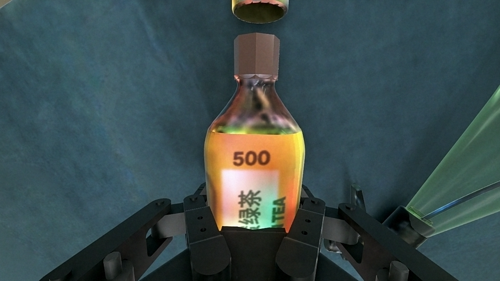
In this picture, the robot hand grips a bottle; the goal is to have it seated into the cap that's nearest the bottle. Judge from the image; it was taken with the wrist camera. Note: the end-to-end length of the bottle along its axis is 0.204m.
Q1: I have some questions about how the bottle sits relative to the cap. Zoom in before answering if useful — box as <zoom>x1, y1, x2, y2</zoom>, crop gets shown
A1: <zoom>140, 0, 370, 230</zoom>
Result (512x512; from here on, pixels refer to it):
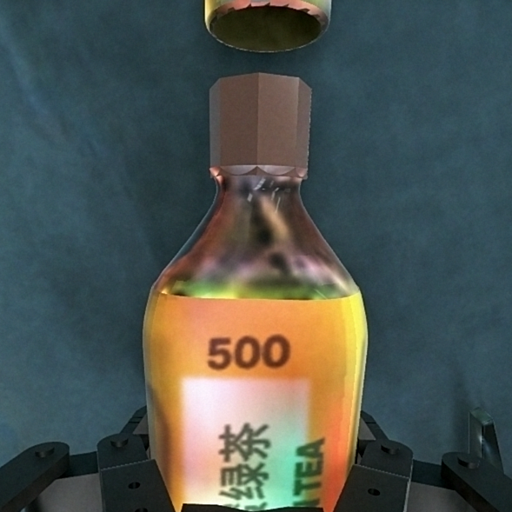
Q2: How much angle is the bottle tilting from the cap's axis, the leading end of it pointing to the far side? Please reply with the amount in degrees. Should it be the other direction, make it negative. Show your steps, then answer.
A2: If it were straight, the bottle would be seen about 76° from end-on
It's seen about 76° from end-on
Its tail end leans 76 - 76 = 0°
Answer: 0
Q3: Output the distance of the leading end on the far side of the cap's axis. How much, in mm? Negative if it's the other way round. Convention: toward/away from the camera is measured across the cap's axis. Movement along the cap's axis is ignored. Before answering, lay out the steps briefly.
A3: Leading end at [260, 89], cap at [267, 31]
Gap along the axis ≈ 14.7 mm
Pushed straight in, it lands at [261, 25]
Its miss has a component of 5.3 px to the near side
Scale that way ≈ 1.62 px/mm
Offset = 5.3 / 1.62 = 3.3 mm
Answer: -3.3
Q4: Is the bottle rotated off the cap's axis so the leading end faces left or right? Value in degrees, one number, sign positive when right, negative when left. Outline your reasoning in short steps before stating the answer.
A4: Leading end at [260, 89]
50 mm back along its center line: [256, 271]
If it were straight, that would be at [255, 271]
The difference has a component of 0.8 px right
At about 3.25 px/mm, that's 0.8 / 3.25 = 0.2 mm
Its tail end leans asin(0.2 / 50) = 0° that way
Answer: 0
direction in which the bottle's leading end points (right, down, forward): [0.01, -0.96, -0.27]
